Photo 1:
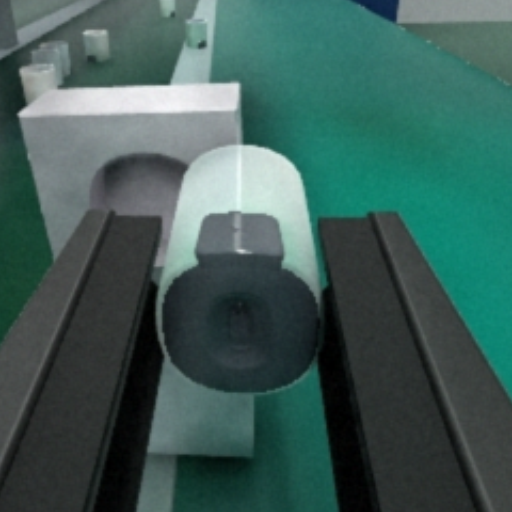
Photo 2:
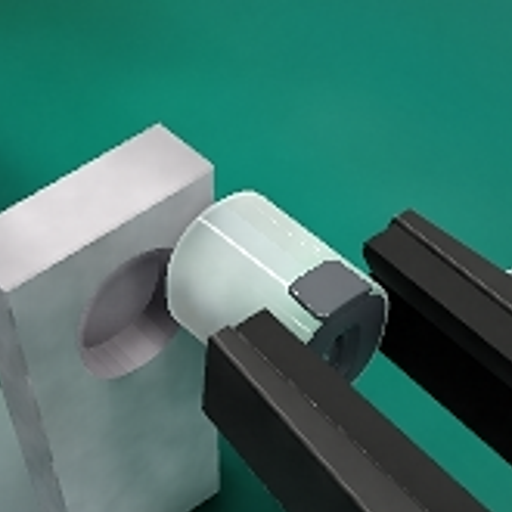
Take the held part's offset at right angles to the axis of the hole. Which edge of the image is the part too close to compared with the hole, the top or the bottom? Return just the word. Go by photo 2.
top
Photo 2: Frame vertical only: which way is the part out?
Toward the top
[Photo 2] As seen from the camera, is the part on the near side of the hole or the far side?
far
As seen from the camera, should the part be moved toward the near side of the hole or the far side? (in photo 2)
near
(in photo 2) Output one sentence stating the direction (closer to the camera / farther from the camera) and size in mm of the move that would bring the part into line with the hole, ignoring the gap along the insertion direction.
Move it 8.8 mm closer to the camera.
